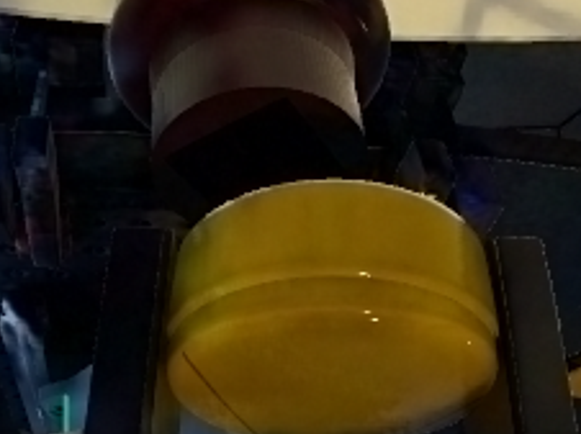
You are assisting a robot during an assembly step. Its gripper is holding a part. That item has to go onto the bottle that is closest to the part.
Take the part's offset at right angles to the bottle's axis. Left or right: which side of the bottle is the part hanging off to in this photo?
right
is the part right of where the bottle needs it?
yes
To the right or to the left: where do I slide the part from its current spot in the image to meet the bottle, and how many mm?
To the left, 8.0 mm
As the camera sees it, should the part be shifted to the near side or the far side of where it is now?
the far side
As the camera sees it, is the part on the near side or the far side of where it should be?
the near side
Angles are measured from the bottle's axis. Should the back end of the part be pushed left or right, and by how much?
Right, 6°
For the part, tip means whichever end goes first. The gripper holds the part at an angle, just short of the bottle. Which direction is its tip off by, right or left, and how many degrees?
Right, 6 degrees
